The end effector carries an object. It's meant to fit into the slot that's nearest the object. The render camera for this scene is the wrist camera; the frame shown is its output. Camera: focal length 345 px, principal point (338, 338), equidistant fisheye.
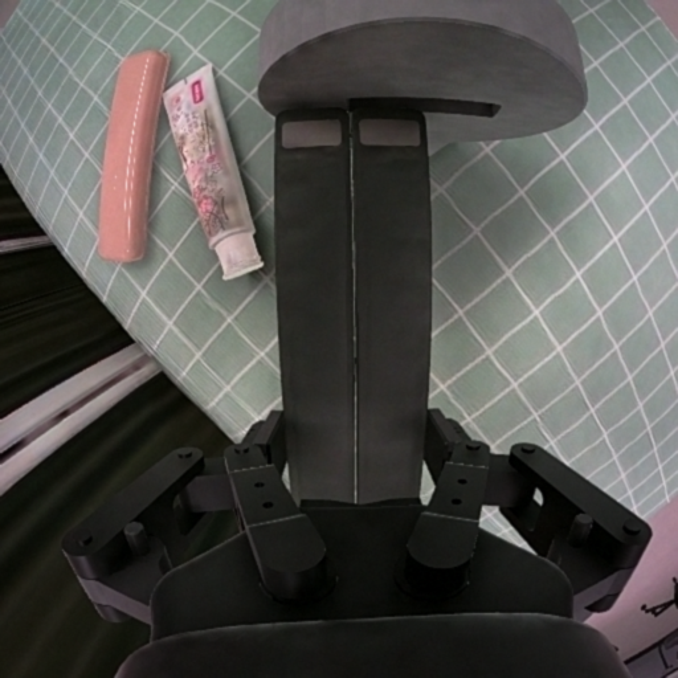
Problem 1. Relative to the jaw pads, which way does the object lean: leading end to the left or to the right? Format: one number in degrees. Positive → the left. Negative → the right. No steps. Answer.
0

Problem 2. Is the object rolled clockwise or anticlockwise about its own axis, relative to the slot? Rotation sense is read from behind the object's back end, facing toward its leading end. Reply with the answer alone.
clockwise

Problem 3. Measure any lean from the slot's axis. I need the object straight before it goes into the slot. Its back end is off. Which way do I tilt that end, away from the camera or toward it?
Away from the camera.

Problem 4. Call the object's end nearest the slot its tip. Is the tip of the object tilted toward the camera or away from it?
away

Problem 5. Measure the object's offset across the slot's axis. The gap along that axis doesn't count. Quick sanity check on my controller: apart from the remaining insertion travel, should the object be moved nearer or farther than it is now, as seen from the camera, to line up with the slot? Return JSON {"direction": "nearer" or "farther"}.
{"direction": "nearer"}

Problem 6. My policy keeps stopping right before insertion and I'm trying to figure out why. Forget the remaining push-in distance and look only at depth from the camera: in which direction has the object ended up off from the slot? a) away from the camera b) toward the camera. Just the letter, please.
a

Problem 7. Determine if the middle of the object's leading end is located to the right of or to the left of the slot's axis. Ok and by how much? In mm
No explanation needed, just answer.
left, 29.9 mm

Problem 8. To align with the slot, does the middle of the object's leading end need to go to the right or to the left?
right
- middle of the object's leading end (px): (350, 113)
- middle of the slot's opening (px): (423, 105)
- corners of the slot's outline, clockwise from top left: (342, 98), (504, 105), (492, 117), (348, 112)
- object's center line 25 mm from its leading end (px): (351, 168)
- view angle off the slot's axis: 69 degrees
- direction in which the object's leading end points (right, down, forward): [-0.02, -0.98, -0.19]
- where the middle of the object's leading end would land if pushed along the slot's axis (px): (350, 108)
